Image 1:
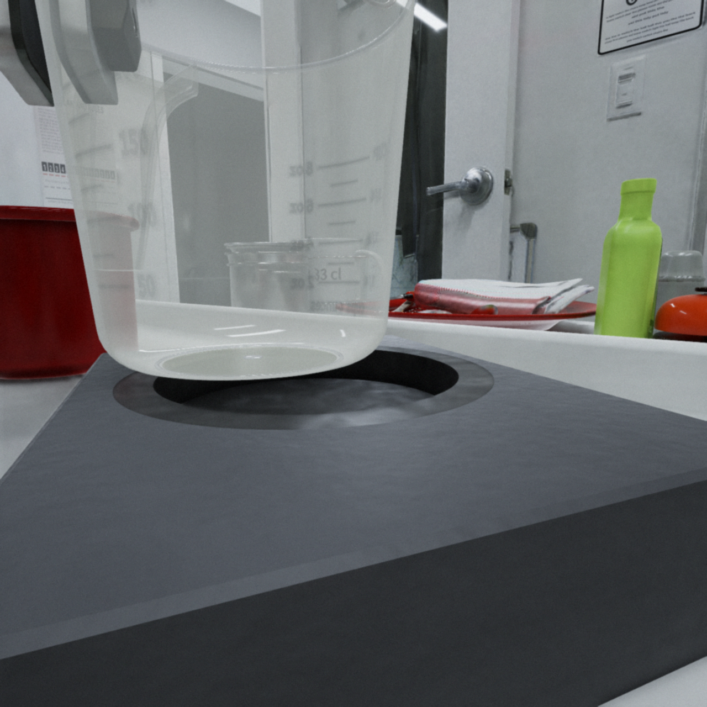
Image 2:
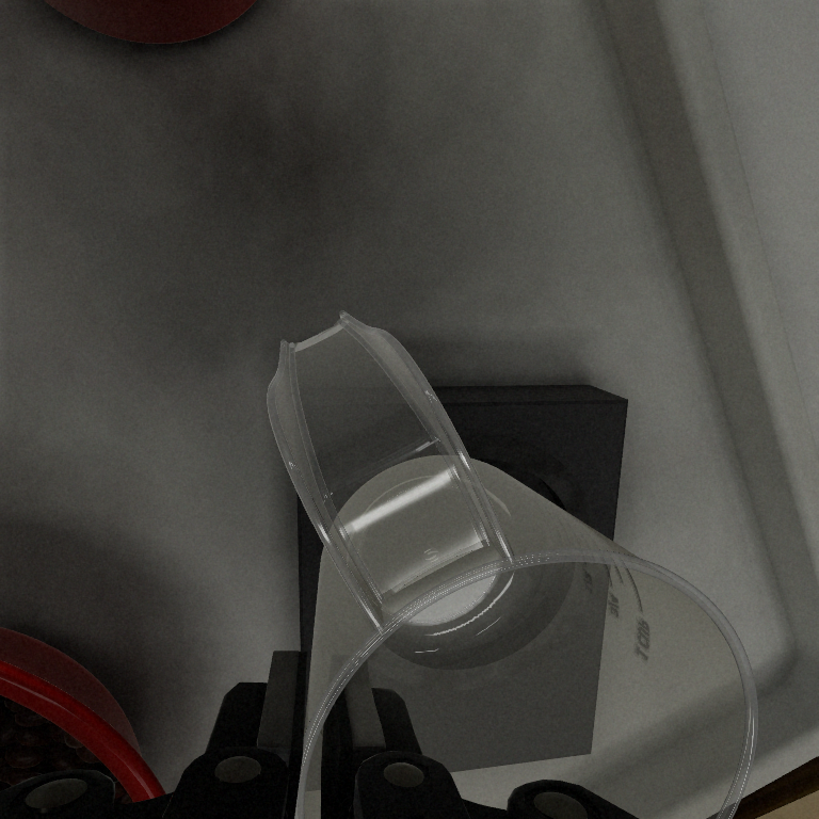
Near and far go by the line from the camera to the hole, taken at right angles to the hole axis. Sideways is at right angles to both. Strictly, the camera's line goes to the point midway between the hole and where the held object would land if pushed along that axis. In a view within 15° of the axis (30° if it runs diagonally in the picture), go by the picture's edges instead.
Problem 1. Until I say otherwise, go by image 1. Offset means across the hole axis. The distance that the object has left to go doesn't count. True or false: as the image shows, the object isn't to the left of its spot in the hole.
False

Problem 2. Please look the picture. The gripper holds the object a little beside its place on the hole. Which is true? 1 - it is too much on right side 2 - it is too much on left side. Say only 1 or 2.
2

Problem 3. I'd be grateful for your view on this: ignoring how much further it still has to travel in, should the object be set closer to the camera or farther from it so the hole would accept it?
closer
